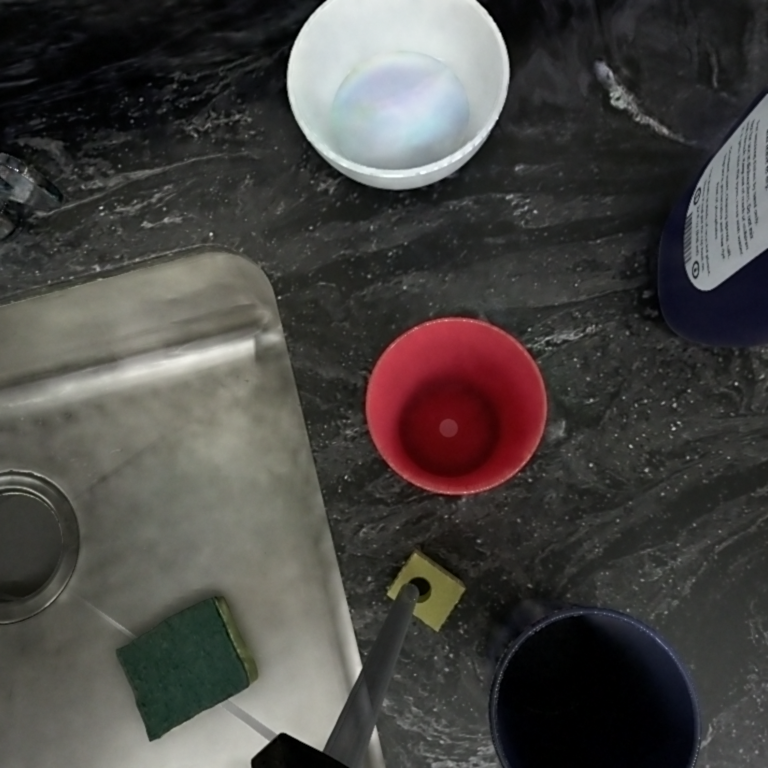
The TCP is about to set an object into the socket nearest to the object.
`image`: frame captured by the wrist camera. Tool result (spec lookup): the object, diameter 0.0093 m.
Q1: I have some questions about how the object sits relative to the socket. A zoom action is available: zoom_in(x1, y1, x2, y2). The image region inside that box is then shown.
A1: zoom_in(360, 530, 460, 630)
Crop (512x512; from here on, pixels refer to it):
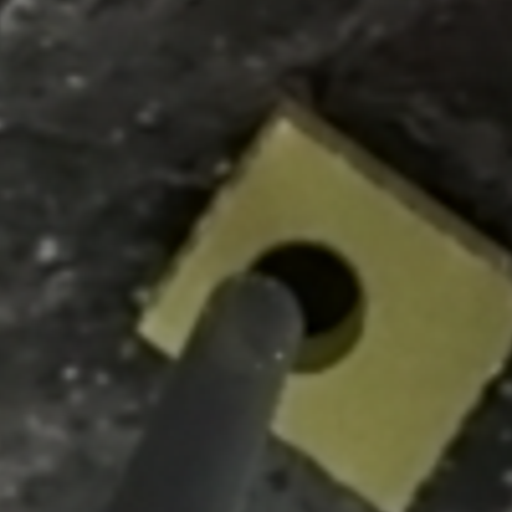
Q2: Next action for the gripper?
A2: Tilt the object's rear end 4.0° right and 6.2° up in the image, pivoting on its leading end. Shift the object 4.5 mm right. Then slide it straight in.
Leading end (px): [250, 324]
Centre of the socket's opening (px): [301, 307]
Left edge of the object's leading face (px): [199, 323]
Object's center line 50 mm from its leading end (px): [193, 466]
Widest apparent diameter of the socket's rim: 136 px
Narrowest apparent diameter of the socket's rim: 130 px
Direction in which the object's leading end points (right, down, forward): [0.12, 0.08, 0.99]
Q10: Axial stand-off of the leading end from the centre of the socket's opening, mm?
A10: Hard to tell when looking along the axis: probably 0 to 27 mm. A side view would settle it.
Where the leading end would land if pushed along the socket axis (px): [252, 314]
